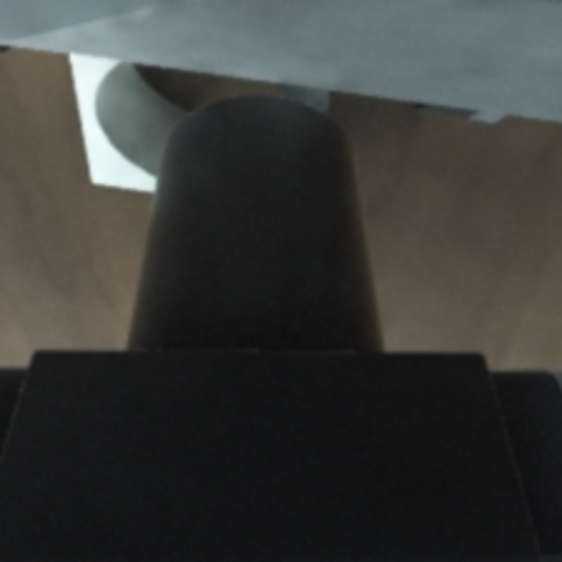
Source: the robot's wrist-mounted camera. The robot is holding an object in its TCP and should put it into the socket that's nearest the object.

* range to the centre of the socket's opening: 13.6 cm
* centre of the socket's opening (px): [198, 127]
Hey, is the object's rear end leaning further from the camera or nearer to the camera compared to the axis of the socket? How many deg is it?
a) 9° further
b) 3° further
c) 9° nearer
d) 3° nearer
c
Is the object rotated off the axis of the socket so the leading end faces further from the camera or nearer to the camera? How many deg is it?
further, 9°
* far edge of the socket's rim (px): [186, 188]
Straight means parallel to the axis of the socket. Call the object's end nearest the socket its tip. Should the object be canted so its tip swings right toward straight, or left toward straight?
Right
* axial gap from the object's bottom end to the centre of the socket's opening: 6 mm
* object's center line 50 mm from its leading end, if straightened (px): [194, 499]
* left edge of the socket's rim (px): [94, 102]
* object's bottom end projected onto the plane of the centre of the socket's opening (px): [263, 140]
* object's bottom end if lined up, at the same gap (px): [191, 154]
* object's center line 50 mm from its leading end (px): [254, 483]
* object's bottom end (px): [258, 168]
